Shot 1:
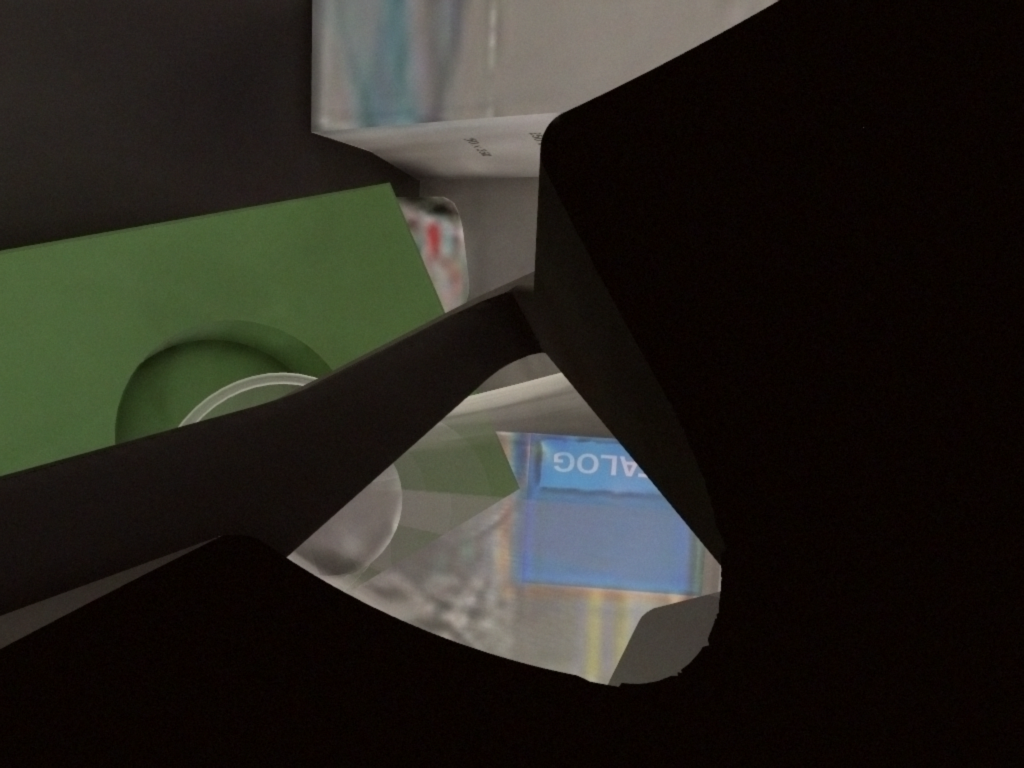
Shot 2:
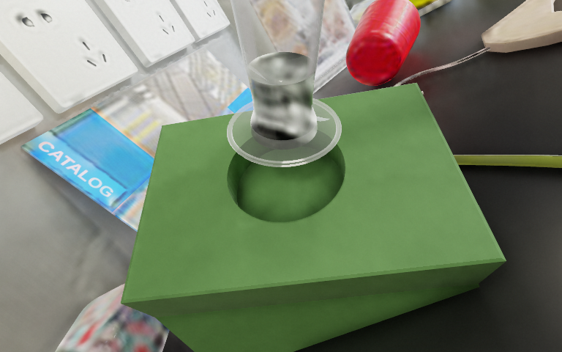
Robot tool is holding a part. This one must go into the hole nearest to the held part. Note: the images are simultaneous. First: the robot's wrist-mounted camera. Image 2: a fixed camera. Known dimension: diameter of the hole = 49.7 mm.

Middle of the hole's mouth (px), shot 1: (248, 435)
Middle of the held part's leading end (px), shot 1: (283, 493)
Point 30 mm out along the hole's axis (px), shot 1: (308, 404)
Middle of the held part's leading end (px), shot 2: (283, 128)
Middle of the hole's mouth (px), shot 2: (284, 168)
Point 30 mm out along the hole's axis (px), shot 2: (271, 116)
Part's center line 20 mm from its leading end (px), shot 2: (281, 84)
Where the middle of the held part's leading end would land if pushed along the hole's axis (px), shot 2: (287, 143)
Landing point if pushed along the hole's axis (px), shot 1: (265, 499)
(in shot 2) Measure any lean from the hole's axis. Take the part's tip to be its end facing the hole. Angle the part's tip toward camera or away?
away
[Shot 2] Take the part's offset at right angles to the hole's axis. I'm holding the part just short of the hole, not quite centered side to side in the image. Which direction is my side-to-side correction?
Leftward.
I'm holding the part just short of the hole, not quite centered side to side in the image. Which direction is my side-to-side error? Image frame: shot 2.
Rightward.
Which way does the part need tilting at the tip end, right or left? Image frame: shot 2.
Right
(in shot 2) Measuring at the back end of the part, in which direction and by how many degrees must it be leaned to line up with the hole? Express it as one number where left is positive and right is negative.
+8°
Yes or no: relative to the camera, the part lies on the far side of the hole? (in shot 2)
Yes
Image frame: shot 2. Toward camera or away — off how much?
13.2 mm away from the camera.
